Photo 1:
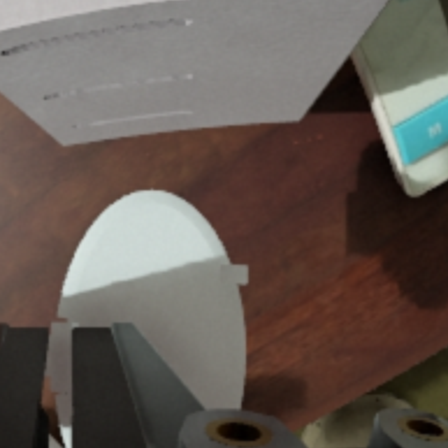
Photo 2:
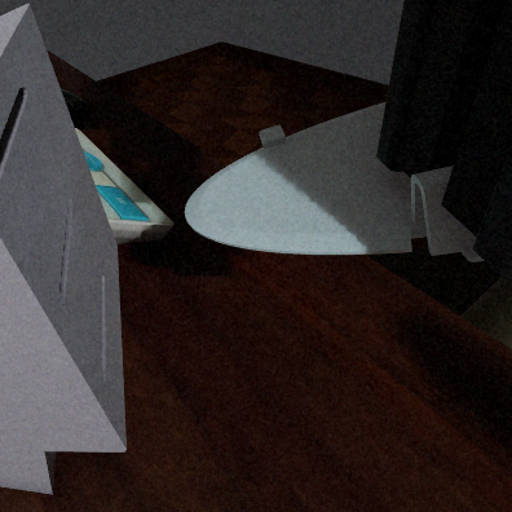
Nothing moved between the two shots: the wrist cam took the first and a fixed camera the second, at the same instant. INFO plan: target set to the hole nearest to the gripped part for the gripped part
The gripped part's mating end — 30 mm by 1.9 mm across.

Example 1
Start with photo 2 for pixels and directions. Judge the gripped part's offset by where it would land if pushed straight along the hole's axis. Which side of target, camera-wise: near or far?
Far.
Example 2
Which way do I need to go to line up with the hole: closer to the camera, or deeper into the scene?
Closer to the camera.
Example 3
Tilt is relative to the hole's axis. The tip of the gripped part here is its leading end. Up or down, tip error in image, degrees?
Down 2°
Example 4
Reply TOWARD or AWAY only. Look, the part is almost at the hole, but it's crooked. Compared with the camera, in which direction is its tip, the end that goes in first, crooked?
AWAY
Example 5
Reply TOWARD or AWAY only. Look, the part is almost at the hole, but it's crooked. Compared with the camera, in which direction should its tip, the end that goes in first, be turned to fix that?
TOWARD
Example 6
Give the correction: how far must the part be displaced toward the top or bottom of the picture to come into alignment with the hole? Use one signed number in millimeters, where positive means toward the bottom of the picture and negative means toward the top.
+1.0 mm
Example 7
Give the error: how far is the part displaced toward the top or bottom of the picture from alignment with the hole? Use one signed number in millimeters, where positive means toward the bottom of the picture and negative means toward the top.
-1.0 mm
